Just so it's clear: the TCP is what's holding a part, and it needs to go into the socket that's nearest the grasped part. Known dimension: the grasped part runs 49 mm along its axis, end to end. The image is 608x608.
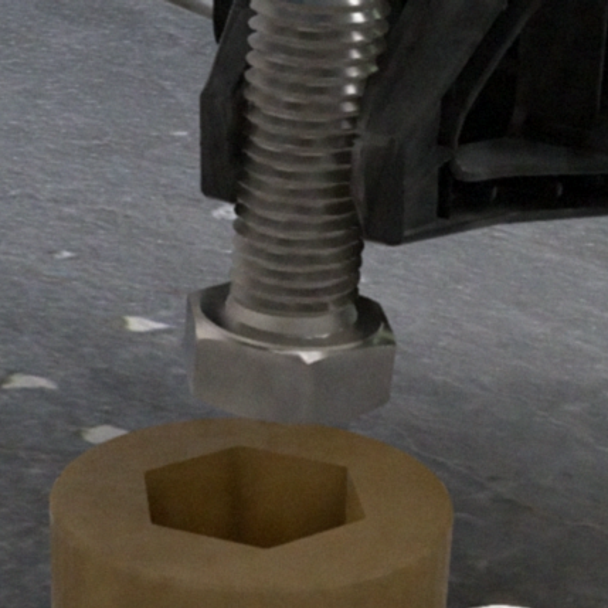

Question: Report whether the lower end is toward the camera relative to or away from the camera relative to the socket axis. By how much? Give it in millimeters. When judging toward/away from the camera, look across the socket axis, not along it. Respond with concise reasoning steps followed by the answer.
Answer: Lower end at (284, 386), socket at (252, 494)
Gap along the axis ≈ 16.6 mm
Pushed straight in, it lands at (279, 507)
Its miss has a component of 12.1 px toward the camera
Scale that way ≈ 3.33 px/mm
Offset = 12.1 / 3.33 = 3.6 mm
So: 3.6 mm toward
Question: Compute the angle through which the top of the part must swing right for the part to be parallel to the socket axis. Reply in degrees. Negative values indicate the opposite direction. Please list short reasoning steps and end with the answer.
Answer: Lower end at (284, 386)
30 mm back along its center line: (306, 151)
If it were straight, that would be at (293, 147)
The difference has a component of 13.5 px right
At about 8.57 px/mm, that's 13.5 / 8.57 = 1.6 mm
Its top leans asin(1.6 / 30) = 3° that way, so its lower end points left
So: -3
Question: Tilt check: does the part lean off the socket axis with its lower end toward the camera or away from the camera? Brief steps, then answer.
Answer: If it were straight, the part would be seen about 68° from end-on
It's seen about 66° from end-on
Its top leans 68 - 66 = 2° toward the camera, so its lower end points away from the camera
So: away
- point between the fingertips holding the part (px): (294, 166)
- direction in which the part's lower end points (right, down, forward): [-0.10, 0.88, 0.47]
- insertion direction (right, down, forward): [-0.05, 0.89, 0.44]
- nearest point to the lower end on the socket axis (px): (256, 374)
